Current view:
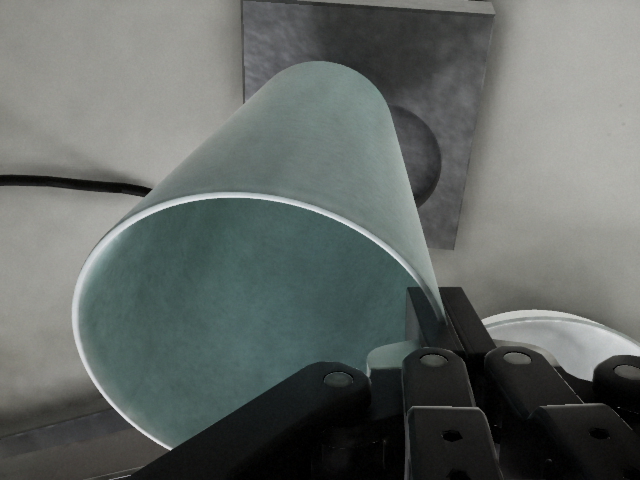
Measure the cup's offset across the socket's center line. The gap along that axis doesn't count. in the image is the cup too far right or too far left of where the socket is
too far left
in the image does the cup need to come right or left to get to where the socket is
right
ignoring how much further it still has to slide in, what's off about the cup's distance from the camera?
it's too close
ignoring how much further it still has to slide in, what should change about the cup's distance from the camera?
make it farther
